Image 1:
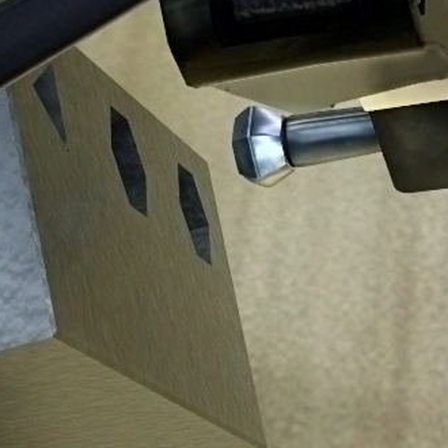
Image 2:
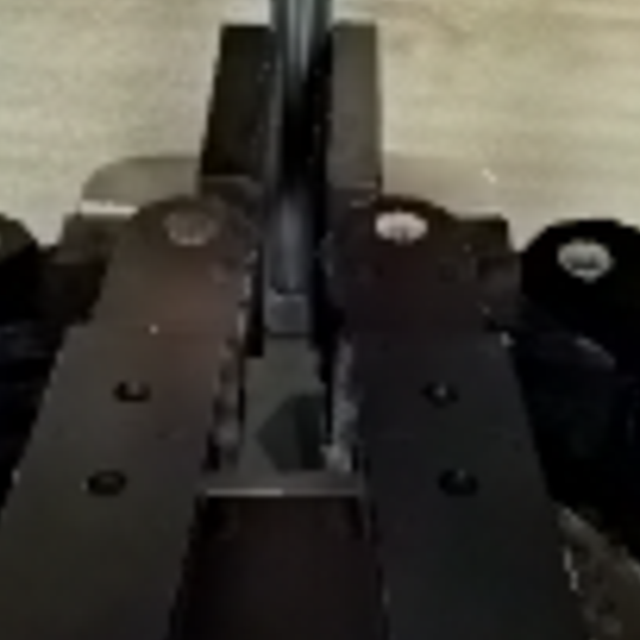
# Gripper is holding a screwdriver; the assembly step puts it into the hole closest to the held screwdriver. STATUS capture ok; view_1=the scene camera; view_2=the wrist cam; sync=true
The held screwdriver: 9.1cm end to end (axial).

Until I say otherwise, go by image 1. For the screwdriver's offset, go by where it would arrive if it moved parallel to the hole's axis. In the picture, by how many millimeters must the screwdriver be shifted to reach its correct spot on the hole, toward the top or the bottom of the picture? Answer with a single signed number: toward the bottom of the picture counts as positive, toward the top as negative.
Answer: -2.6 mm
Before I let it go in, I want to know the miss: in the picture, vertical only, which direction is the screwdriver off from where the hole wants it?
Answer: Down
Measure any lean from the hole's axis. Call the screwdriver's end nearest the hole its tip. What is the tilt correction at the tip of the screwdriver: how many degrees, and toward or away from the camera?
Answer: 5° toward the camera
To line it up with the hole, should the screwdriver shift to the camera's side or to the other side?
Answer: the camera's side
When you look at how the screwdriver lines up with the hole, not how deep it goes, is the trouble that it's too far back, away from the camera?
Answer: Yes
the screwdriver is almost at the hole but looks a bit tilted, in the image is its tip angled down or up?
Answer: its tip is angled up.
